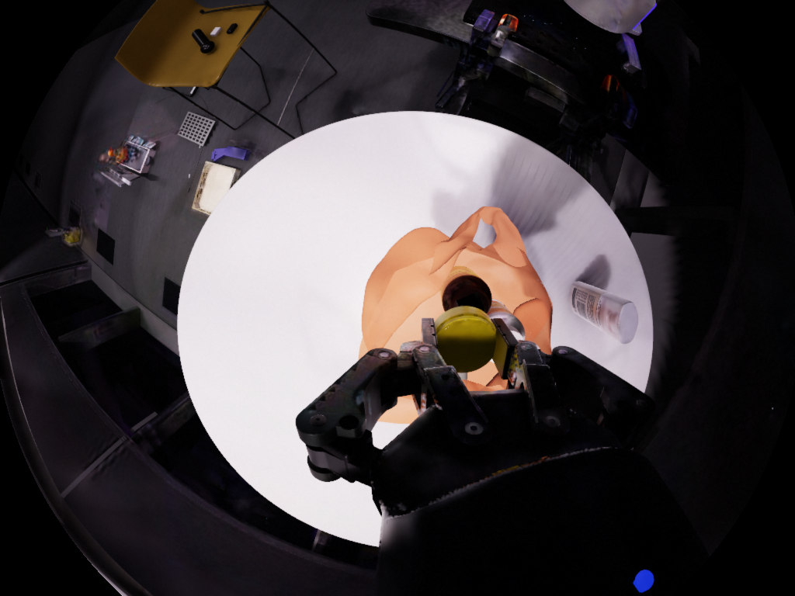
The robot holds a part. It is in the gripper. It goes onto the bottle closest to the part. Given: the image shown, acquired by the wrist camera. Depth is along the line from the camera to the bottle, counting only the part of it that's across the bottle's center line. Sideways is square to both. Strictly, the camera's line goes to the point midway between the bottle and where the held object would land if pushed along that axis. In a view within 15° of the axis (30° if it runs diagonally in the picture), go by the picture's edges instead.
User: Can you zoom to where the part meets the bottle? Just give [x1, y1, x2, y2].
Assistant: [400, 240, 530, 370]
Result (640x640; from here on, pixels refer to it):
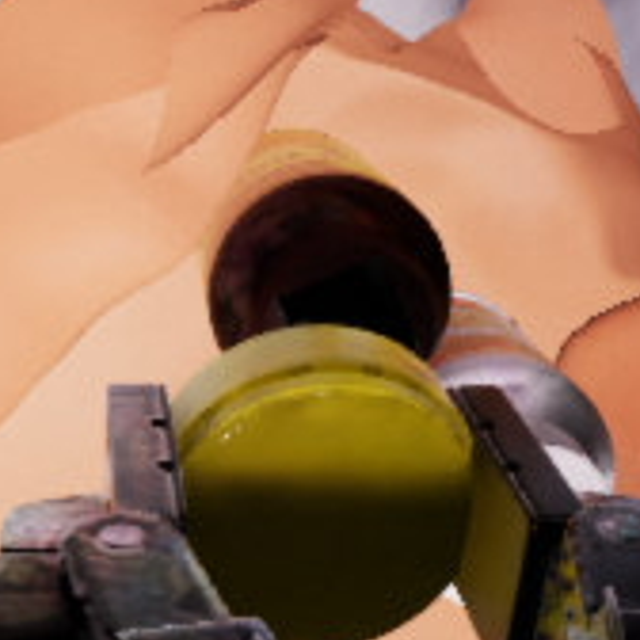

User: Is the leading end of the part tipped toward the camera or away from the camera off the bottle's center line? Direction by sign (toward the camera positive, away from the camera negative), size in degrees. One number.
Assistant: 12

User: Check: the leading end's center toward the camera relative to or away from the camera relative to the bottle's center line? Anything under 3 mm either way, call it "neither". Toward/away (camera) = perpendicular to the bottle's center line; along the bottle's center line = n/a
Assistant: toward

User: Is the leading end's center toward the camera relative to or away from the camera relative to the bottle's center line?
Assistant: toward
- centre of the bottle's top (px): [350, 332]
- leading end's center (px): [306, 466]
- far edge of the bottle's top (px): [382, 408]
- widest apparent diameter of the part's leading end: 315 px
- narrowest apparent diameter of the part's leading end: 260 px
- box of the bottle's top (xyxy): [264, 246, 434, 414]
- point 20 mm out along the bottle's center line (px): [367, 363]
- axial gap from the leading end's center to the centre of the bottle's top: 7.7 cm
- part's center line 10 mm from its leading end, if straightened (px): [315, 496]
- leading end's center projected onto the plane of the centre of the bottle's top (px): [258, 314]
